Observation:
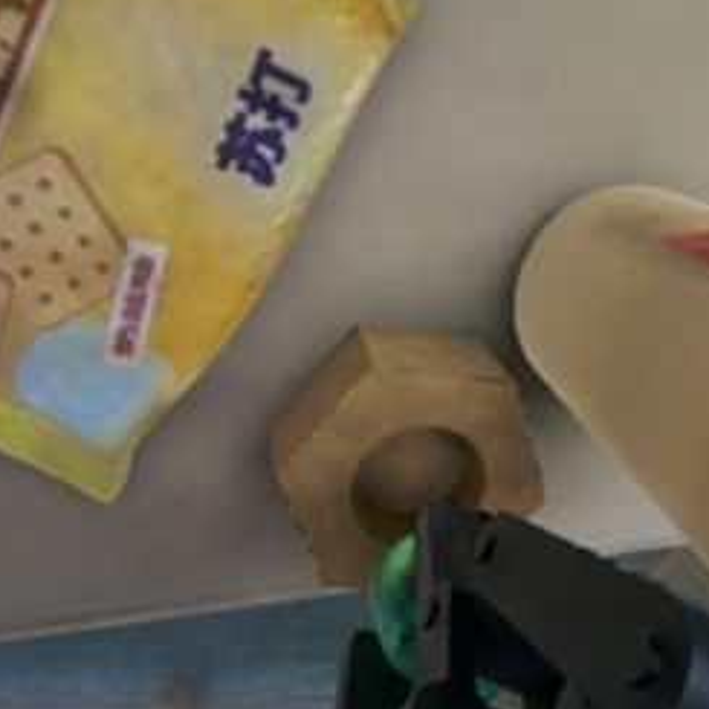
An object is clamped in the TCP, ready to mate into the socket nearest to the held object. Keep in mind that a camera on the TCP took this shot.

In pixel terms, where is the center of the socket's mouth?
[418, 488]
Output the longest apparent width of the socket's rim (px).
140 px
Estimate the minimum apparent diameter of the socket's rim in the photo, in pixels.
118 px
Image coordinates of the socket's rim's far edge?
[439, 542]
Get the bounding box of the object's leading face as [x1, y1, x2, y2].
[368, 524, 497, 634]
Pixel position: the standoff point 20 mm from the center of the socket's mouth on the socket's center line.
[437, 533]
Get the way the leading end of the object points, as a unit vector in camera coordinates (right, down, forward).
[-0.20, -0.33, 0.92]
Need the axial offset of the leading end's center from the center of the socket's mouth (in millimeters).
21.4 mm
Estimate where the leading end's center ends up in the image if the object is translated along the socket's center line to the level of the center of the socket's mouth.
[415, 528]
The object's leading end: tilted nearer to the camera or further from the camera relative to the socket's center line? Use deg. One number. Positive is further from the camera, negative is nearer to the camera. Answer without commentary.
-1
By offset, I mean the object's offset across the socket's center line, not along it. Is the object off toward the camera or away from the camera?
away from the camera
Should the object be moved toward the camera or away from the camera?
toward the camera
